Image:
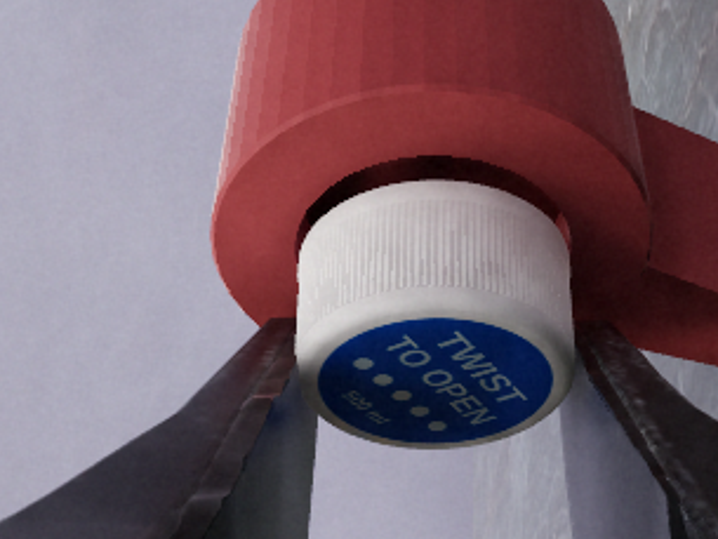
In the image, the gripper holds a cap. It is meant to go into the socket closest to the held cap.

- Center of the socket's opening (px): [433, 254]
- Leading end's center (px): [434, 267]
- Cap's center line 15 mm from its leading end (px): [435, 380]
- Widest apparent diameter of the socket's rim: 276 px
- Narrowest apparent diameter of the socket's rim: 182 px
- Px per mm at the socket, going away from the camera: 5.7
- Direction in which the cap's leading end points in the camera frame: [-0.03, -0.76, 0.65]
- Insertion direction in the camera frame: [-0.04, -0.71, 0.70]
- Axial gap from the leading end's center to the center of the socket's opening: 2 mm
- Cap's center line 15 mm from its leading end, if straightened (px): [436, 375]
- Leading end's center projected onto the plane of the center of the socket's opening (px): [434, 253]
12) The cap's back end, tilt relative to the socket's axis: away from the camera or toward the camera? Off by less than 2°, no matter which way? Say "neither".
Away
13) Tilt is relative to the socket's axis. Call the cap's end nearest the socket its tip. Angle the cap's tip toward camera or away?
away
